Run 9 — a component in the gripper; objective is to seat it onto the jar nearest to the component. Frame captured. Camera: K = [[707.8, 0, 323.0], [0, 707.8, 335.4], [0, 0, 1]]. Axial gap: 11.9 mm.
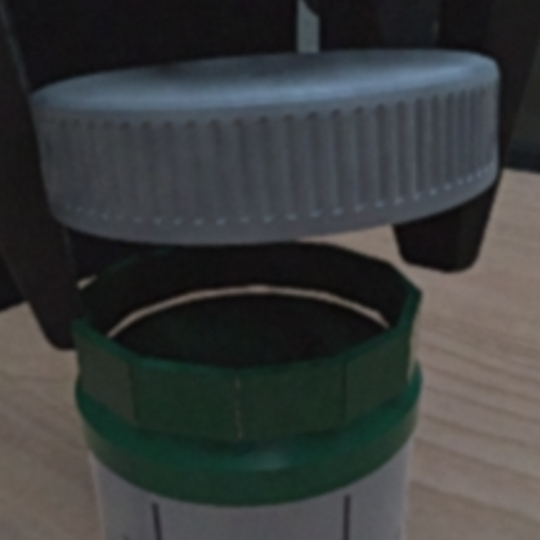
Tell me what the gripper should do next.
Swing the component's rear end 4° right, pivoting on its lower end. Shift the component 2.8 mm left. Then push it straight on.

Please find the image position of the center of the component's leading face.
x=274, y=174

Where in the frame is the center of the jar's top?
x=249, y=291

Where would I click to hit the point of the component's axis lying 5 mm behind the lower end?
x=269, y=120

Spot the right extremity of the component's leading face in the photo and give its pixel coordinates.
x=486, y=157

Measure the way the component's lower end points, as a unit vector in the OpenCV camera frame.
[0.06, 0.90, 0.43]

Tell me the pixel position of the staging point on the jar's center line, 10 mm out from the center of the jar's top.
x=246, y=195

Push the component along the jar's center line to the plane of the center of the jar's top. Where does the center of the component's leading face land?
x=277, y=290
